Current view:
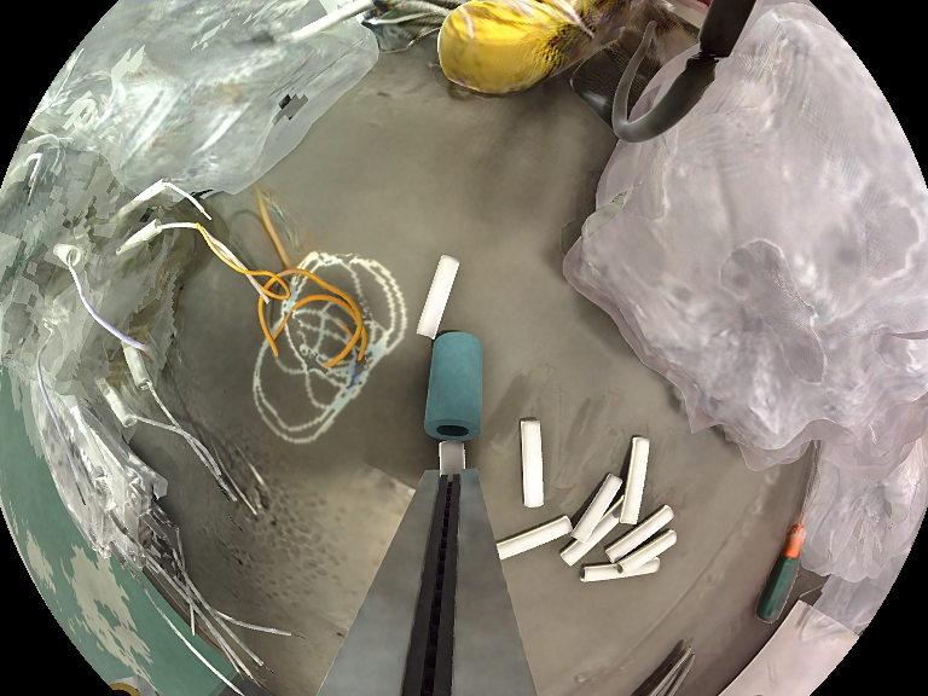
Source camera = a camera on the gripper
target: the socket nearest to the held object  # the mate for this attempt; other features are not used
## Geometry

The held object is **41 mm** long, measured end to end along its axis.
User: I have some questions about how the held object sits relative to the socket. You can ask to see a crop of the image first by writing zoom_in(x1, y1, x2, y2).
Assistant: zoom_in(390, 380, 520, 510)
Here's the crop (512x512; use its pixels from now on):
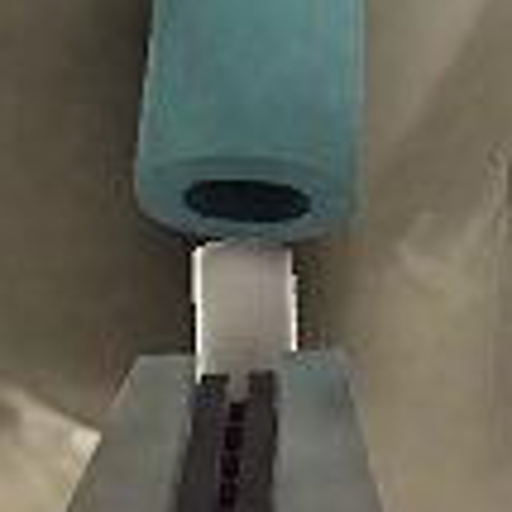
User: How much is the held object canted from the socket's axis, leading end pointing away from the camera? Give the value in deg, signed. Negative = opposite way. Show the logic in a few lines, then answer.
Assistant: If it were straight, the held object would be seen about 69° from end-on
It's seen about 75° from end-on
Its tail end leans 75 - 69 = 6° further from the camera, so its leading end points nearer to the camera
Answer: -6
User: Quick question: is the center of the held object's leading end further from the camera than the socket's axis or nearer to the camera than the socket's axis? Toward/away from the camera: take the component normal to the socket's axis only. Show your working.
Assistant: Leading end at (242, 248), socket at (246, 202)
Gap along the axis ≈ 3.5 mm
Pushed straight in, it lands at (245, 209)
Its miss has a component of 7.2 px further from the camera
Scale that way ≈ 4.74 px/mm
Offset = 7.2 / 4.74 = 1.5 mm
Answer: further
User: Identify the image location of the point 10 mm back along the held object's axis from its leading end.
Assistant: (247, 367)
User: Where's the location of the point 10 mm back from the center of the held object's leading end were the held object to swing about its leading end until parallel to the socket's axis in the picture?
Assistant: (235, 364)
